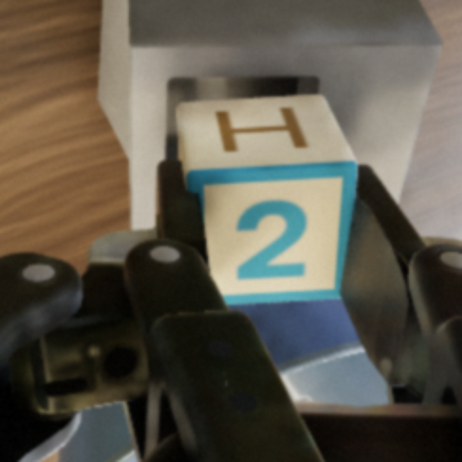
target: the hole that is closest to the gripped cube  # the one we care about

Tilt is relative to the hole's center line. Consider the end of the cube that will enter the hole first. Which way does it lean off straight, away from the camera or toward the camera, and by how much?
Away from the camera, 11°
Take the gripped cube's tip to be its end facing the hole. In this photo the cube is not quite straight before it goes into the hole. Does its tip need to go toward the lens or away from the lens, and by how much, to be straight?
Toward the lens, 11°
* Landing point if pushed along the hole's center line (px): (244, 135)
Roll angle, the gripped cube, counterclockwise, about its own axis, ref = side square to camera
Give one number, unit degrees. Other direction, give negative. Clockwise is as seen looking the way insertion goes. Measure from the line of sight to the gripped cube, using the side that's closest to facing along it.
-14
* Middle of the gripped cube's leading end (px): (249, 161)
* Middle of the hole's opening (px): (238, 137)
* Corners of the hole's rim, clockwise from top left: (167, 77), (320, 76), (300, 191), (164, 193)
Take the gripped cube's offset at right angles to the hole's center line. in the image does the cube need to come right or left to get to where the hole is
left
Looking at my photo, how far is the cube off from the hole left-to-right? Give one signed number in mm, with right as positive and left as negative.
+2 mm
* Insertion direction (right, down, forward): [-0.02, -0.66, 0.75]
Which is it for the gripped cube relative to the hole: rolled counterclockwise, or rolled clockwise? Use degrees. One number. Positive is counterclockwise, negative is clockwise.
3
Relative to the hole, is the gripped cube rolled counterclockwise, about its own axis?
Yes
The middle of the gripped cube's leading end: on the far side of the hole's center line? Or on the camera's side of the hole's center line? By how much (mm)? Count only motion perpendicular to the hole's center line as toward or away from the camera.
0 mm
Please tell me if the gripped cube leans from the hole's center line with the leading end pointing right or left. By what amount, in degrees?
2 deg left
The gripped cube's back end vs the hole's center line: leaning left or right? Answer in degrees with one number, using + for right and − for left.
2
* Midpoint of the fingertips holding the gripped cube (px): (257, 206)
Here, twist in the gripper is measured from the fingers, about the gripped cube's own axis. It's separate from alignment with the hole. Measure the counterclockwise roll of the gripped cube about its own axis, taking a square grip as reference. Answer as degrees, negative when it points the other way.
6
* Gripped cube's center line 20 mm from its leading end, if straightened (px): (261, 225)
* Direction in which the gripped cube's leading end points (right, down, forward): [-0.02, -0.50, 0.86]
